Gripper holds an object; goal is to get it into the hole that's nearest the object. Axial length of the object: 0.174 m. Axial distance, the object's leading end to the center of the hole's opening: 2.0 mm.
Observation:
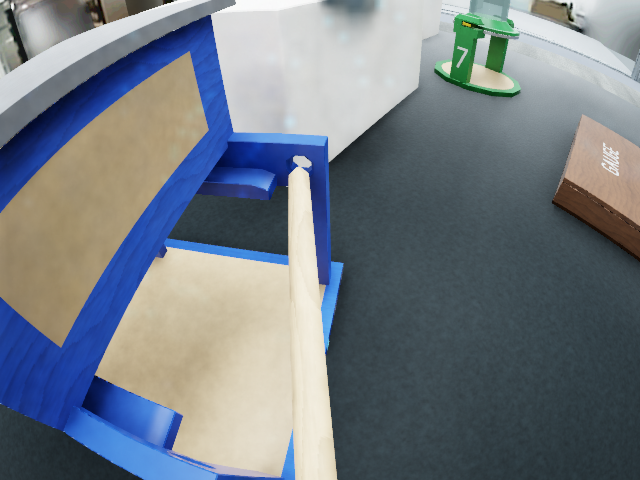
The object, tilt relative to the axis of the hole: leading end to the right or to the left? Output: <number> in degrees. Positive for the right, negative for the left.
-12

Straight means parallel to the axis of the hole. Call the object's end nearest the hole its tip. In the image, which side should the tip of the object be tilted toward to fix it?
Right

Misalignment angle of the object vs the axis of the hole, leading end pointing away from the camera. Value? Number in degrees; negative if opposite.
11

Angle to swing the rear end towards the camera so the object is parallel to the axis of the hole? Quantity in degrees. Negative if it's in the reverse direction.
-11
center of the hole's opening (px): [299, 166]
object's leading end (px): [298, 170]
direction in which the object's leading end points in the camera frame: [-0.07, -0.68, 0.73]
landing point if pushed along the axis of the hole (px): [299, 167]
